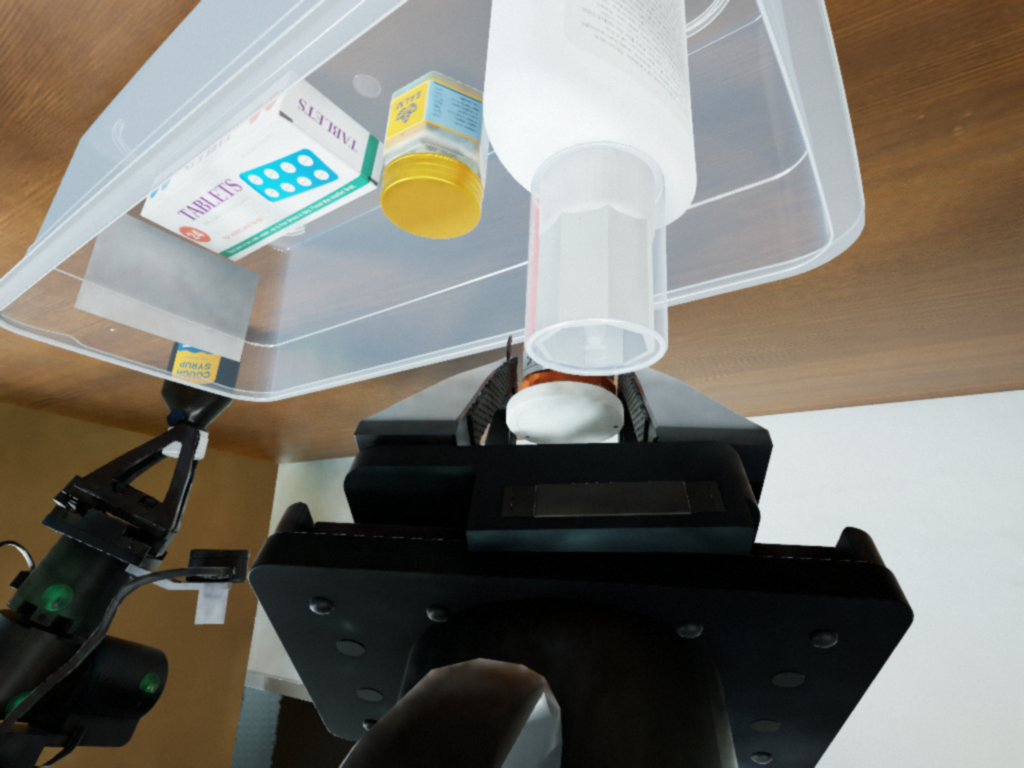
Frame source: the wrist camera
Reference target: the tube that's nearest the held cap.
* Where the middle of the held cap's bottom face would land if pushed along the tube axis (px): x=564, y=393
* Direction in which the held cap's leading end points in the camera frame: [0.05, -0.87, 0.49]
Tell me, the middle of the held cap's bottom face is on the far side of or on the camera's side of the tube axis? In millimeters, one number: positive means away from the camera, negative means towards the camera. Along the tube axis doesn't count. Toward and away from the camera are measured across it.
-2.2
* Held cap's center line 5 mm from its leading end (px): x=564, y=424
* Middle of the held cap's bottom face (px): x=564, y=409
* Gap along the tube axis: 4.8 mm
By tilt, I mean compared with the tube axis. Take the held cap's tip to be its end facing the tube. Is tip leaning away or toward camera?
away
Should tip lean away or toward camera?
toward
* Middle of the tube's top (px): x=567, y=396
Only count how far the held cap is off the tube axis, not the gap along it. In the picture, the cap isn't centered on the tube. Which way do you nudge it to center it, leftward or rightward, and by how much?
Rightward, 0.7 mm
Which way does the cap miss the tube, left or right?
left
